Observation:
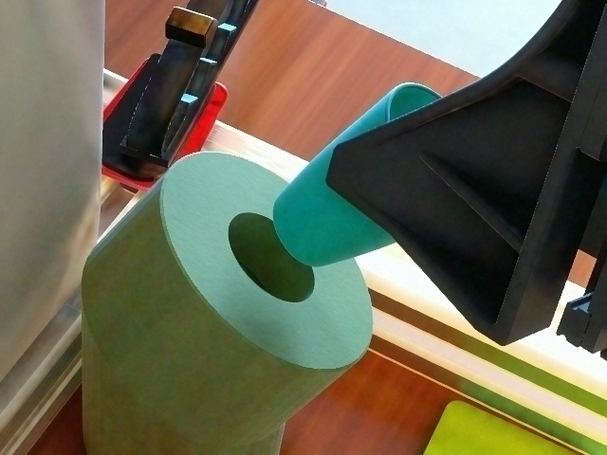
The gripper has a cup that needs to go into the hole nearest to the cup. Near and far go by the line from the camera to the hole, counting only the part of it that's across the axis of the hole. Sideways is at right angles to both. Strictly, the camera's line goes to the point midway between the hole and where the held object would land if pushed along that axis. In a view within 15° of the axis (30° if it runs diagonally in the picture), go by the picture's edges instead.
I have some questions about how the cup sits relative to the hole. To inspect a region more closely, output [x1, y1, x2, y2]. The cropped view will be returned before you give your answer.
[200, 160, 420, 380]
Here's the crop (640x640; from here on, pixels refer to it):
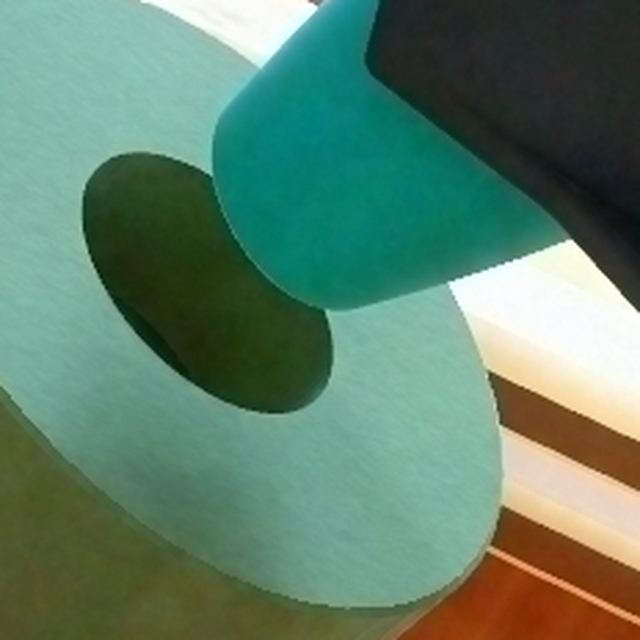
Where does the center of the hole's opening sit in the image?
[209, 281]
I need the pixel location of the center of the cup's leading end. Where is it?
[296, 203]
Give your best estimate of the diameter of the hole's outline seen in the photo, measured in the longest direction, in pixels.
318
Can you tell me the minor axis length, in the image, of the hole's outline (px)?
172
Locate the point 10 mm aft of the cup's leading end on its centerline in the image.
[364, 161]
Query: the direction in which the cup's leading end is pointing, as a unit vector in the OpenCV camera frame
[-0.68, 0.42, 0.60]
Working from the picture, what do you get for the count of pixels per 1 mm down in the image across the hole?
9.8
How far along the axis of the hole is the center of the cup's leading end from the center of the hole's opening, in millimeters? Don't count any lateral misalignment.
13.7 mm
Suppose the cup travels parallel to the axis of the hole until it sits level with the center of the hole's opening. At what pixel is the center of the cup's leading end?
[212, 280]
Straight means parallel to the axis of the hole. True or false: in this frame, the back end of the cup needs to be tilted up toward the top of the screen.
True
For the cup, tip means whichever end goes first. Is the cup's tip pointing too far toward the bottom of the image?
No
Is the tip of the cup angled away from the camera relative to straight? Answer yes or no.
yes
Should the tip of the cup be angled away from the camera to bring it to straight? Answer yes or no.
no
